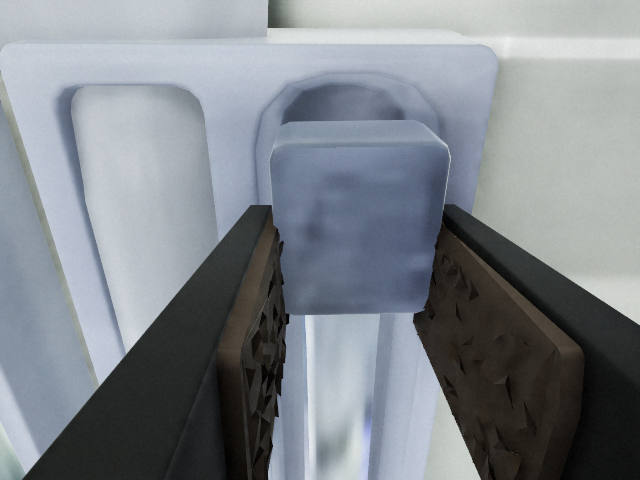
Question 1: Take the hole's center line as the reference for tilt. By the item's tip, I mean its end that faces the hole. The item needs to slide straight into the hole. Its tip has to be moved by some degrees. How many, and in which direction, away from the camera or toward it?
3 degrees, away from the camera.
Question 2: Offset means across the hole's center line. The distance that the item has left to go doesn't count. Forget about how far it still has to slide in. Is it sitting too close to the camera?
No
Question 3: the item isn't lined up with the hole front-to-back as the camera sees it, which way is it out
back, away from the camera
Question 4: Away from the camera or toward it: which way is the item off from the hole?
away
